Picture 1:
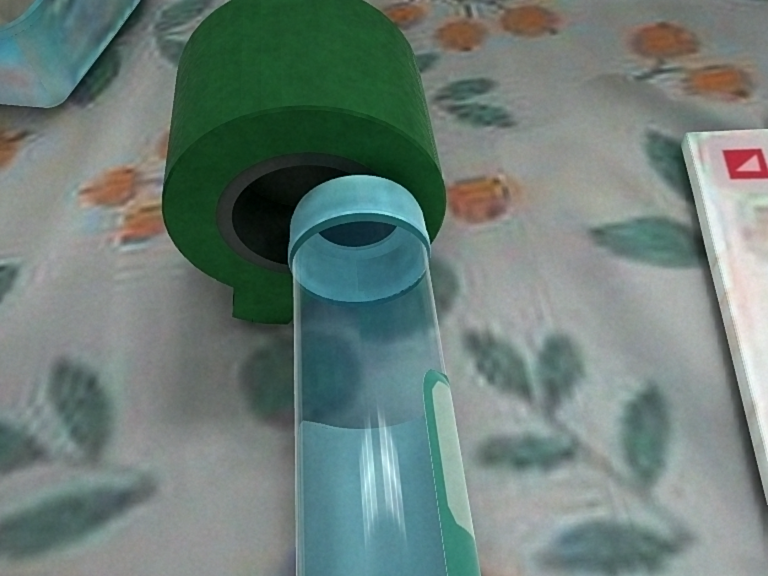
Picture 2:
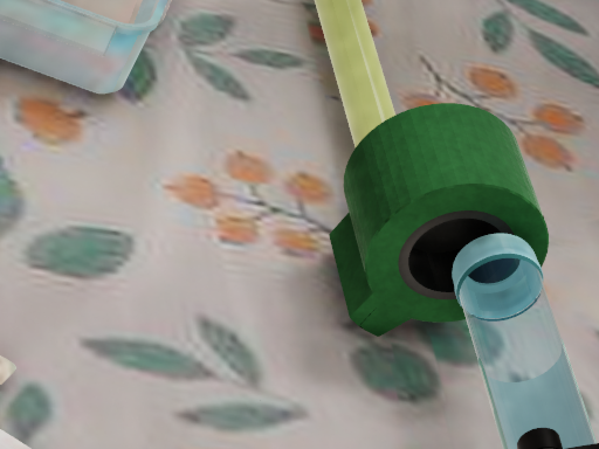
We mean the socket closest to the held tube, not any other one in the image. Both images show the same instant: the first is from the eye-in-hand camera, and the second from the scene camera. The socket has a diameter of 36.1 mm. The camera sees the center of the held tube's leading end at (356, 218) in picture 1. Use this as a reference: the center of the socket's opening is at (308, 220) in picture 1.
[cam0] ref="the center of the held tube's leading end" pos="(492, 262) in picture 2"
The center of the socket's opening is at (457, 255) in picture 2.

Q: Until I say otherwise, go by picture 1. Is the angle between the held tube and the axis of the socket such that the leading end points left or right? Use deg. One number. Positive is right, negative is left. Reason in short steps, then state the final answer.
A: Leading end at (356, 218)
50 mm back along its center line: (373, 411)
If it were straight, that would be at (377, 412)
The difference has a component of 4.5 px left
At about 5.22 px/mm, that's 4.5 / 5.22 = 0.9 mm
Its back end leans asin(0.9 / 50) = 1° that way, so its leading end points right
So: 1

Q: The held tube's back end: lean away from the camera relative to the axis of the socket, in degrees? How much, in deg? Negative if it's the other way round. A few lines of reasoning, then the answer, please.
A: Leading end at (356, 218)
50 mm back along its center line: (373, 411)
If it were straight, that would be at (377, 412)
The difference has a component of 1.5 px toward the camera
At about 2.3 px/mm, that's 1.5 / 2.3 = 0.7 mm
Its back end leans asin(0.7 / 50) = 1° that way, so its leading end points away from the camera
So: -1

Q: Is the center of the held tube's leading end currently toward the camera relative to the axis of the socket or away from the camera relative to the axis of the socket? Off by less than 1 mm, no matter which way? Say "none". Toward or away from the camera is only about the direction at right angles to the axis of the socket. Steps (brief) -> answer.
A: Picture 1: leading end at (356, 218), socket at (308, 220)
Picture 2: leading end at (492, 262), socket at (457, 255)
Let g be the gap along the axis, d the offset away from picture 1's camera, and s the offset to the right in picture 1
s ≈ 11.6 mm
In picture 1 it looks 0.1 mm out along the axis: 0.74 g + 0.67 d - 0.03 s = 0.1
In picture 2 it looks 11.4 mm across the axis (right is positive): -0.64 d + 0.77 s = 11.4
Solving: g = 4.1 mm, d = -3.9 mm
So: toward

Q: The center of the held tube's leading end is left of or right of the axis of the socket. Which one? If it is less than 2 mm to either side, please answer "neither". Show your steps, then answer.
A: Leading end at (356, 218), socket at (308, 220)
Gap along the axis ≈ 4.1 mm
Pushed straight in, it lands at (355, 206)
Its miss has a component of 48.3 px right
Scale that way ≈ 4.17 px/mm
Offset = 48.3 / 4.17 = 11.6 mm
So: right
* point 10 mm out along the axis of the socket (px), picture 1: (309, 252)
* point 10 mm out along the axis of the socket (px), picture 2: (463, 274)
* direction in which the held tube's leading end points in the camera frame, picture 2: [-0.15, -0.65, 0.75]
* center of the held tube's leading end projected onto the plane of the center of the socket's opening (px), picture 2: (490, 255)
